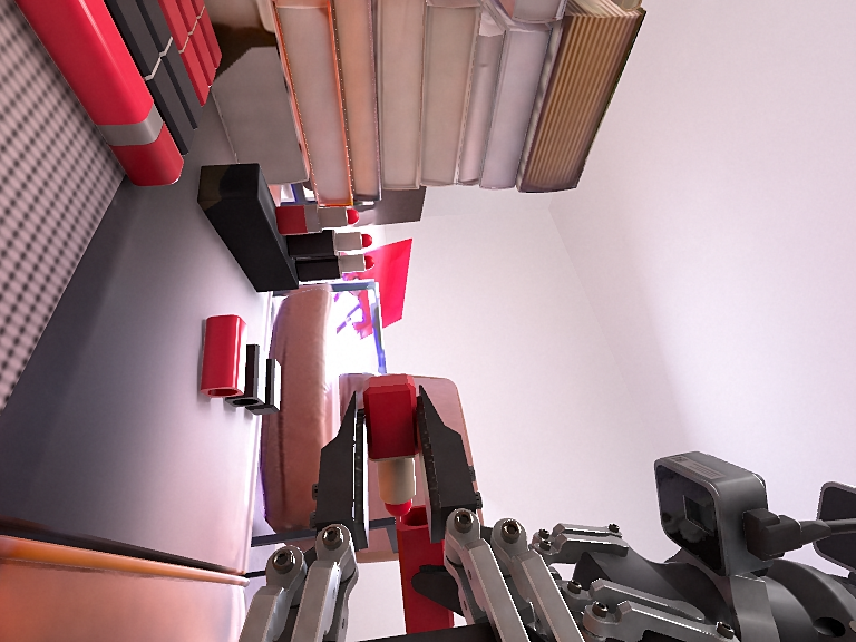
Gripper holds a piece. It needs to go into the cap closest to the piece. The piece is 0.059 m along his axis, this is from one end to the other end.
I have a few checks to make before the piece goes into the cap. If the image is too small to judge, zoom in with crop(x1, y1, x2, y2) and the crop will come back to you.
crop(310, 370, 480, 540)
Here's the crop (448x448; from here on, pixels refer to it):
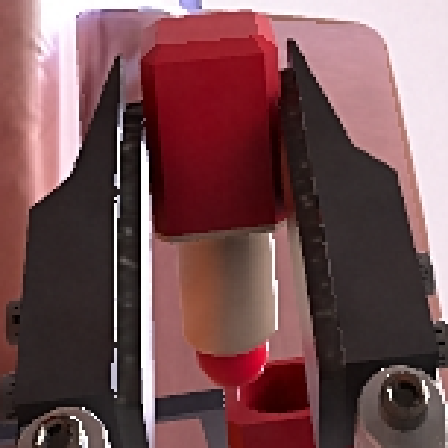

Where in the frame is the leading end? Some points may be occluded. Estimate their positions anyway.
(234, 379)

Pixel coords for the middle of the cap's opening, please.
(286, 387)

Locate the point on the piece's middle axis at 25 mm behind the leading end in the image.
(223, 234)

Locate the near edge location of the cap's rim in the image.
(290, 412)

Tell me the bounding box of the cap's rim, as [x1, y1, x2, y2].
[237, 363, 336, 413]

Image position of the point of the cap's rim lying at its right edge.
(336, 380)

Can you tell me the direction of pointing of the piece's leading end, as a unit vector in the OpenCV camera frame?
[0.06, 0.99, 0.15]

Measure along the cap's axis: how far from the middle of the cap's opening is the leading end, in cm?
0.38 cm

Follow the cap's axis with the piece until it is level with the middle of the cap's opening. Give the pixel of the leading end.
(237, 403)

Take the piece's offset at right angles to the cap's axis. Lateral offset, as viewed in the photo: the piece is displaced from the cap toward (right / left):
Left

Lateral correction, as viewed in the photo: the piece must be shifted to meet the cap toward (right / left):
Right

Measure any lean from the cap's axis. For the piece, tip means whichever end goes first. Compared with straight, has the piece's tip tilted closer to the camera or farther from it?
Farther from the camera.

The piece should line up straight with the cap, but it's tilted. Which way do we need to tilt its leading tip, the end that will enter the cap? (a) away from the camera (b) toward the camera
b

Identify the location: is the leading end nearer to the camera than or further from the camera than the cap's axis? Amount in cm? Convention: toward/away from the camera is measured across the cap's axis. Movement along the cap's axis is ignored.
Nearer, 0.31 cm

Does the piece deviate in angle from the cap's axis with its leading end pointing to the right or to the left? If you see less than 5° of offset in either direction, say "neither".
neither

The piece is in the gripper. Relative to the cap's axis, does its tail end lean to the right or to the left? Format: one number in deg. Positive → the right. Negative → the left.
1
